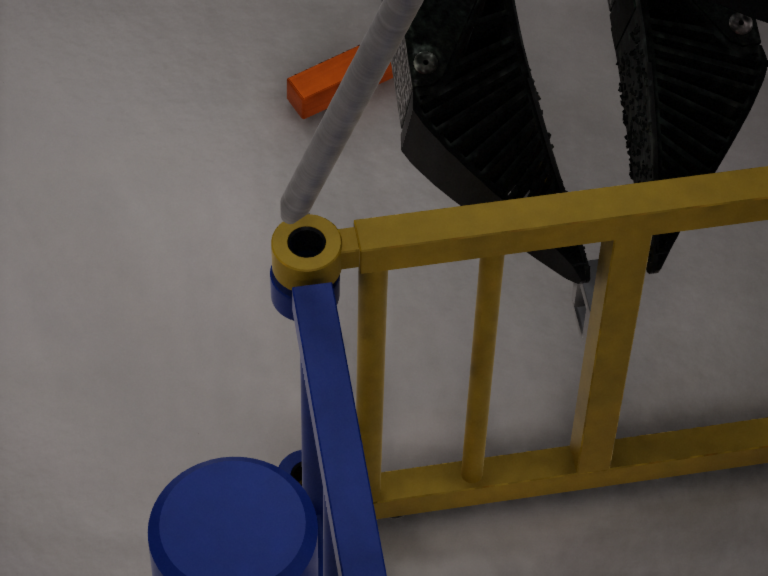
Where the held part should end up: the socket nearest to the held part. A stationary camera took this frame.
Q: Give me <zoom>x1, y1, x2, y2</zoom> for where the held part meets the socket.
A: <zoom>160, 100, 390, 330</zoom>
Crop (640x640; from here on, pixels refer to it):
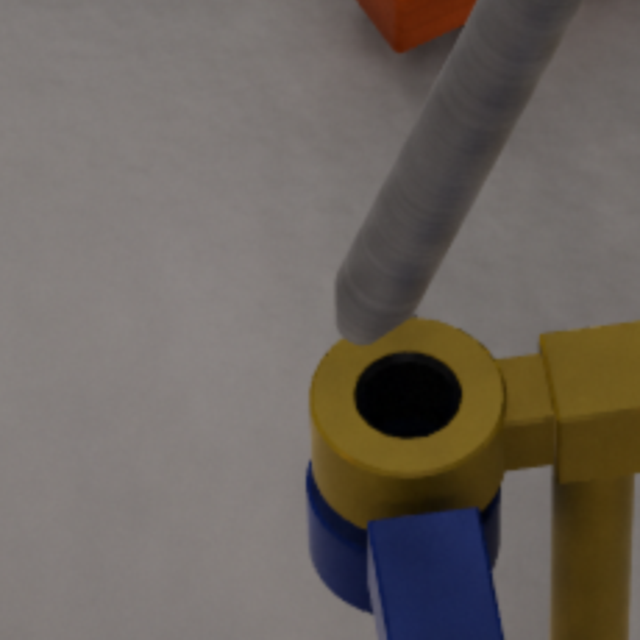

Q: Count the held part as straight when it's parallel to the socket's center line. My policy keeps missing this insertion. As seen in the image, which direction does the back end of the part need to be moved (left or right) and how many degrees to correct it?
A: Left, 15 degrees

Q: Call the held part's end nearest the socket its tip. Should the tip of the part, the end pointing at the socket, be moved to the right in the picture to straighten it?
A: Yes

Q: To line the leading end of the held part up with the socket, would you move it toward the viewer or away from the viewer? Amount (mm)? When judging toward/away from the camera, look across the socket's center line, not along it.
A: 2 mm away

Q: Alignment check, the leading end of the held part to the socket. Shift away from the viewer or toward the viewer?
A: Away

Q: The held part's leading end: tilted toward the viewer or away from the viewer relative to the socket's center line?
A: Away
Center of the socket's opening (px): (408, 394)
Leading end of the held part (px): (359, 323)
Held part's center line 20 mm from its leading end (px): (434, 182)
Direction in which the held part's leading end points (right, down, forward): [-0.28, 0.45, 0.85]
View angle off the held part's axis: 32°
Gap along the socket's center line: 11 mm
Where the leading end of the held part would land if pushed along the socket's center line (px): (361, 420)
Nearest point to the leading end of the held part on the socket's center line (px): (407, 298)
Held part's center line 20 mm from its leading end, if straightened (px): (355, 146)
